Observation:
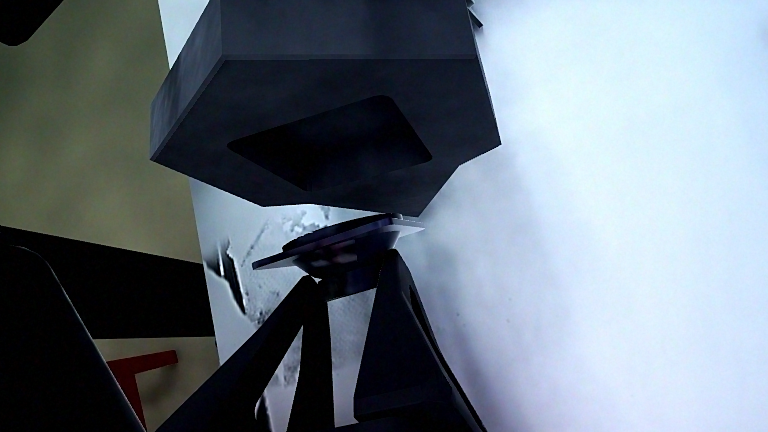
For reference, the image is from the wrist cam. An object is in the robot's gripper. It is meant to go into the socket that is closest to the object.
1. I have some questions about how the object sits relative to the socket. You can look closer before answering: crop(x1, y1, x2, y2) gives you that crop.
crop(150, 0, 500, 350)
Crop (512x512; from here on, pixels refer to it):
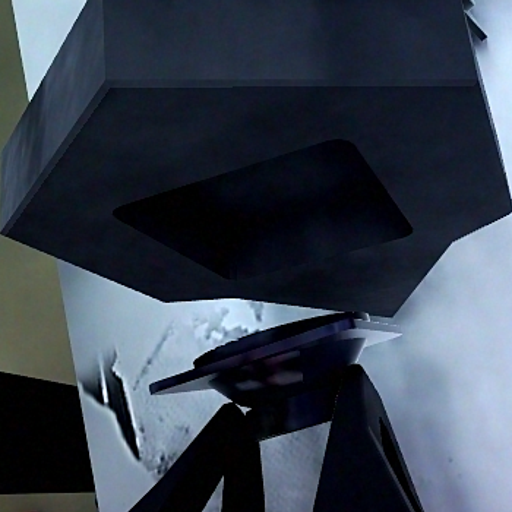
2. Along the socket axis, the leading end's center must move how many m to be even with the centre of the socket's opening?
0.019 m
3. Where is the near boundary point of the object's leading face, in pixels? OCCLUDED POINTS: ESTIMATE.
(281, 321)
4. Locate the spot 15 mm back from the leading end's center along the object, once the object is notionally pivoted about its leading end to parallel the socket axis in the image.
(287, 392)
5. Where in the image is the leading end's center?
(281, 336)
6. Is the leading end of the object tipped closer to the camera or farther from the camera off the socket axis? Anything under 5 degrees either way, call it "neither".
closer
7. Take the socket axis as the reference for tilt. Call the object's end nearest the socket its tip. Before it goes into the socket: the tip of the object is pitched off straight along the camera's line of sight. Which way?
Toward the lens
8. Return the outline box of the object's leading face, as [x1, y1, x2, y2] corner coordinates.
[192, 307, 366, 361]
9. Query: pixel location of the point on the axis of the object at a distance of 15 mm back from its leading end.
(296, 391)
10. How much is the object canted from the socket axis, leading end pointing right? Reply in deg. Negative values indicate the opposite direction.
-9
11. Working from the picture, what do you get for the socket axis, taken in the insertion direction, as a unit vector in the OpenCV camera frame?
[-0.13, -0.95, 0.28]
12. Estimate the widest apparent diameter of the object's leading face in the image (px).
181
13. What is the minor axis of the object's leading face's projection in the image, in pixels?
25
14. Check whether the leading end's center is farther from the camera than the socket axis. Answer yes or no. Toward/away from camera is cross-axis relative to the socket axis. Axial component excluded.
yes
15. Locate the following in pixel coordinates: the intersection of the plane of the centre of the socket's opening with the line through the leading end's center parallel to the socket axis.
(273, 266)
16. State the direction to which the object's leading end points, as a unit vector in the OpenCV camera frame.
[-0.28, -0.95, 0.14]
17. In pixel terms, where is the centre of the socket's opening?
(277, 224)
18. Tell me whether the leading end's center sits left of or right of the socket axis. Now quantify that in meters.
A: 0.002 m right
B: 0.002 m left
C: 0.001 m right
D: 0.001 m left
B
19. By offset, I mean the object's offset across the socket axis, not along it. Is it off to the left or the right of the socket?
left
